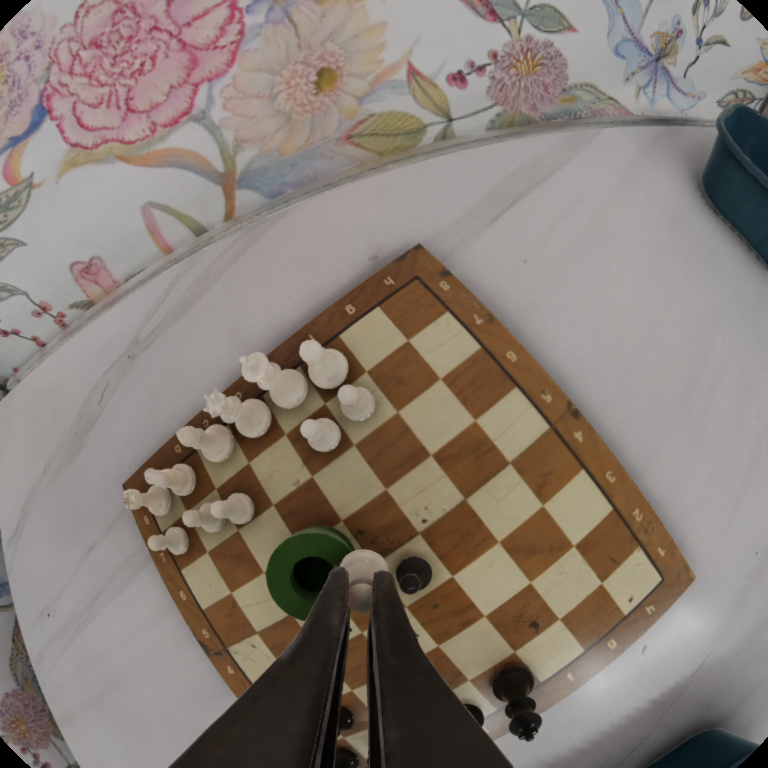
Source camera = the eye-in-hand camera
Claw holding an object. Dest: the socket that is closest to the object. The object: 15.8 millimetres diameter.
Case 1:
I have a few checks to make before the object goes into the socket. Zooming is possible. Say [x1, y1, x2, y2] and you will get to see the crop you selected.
[230, 460, 470, 700]
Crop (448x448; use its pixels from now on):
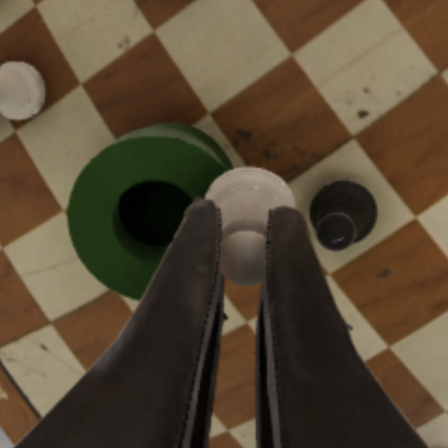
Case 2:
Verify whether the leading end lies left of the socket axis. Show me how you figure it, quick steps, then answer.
Leading end at [249, 207], socket at [156, 222]
Gap along the axis ≈ 12.0 mm
Pushed straight in, it lands at [242, 197]
Its miss has a component of 86.9 px right
Scale that way ≈ 5.32 px/mm
Offset = 86.9 / 5.32 = 16.3 mm
=> no
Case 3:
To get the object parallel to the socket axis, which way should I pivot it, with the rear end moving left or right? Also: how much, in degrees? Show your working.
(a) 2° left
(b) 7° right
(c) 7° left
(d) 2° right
Leading end at [249, 207]
20 mm back along its center line: [246, 259]
If it were straight, that would be at [264, 230]
The difference has a component of 17.6 px left
At about 6.94 px/mm, that's 17.6 / 6.94 = 2.5 mm
Its rear end leans asin(2.5 / 20) = 7° that way, so its leading end points right
=> b
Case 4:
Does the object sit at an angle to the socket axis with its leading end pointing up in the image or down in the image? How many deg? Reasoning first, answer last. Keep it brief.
Leading end at [249, 207]
20 mm back along its center line: [246, 259]
If it were straight, that would be at [264, 230]
The difference has a component of 30.0 px down in the image
At about 6.44 px/mm, that's 30.0 / 6.44 = 4.7 mm
Its rear end leans asin(4.7 / 20) = 14° that way, so its leading end points up in the image
=> up, 14°
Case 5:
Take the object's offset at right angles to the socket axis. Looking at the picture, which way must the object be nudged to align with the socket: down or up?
Down
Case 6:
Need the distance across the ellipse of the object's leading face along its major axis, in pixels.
92 px
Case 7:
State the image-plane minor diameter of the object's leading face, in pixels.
80 px
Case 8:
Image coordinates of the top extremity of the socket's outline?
[156, 180]
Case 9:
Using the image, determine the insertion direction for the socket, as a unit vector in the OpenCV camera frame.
[-0.16, 0.34, 0.93]
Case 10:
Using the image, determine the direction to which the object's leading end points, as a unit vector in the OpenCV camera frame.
[-0.03, 0.11, 0.99]
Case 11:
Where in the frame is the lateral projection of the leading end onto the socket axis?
[154, 235]
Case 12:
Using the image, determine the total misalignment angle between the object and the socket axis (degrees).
15°
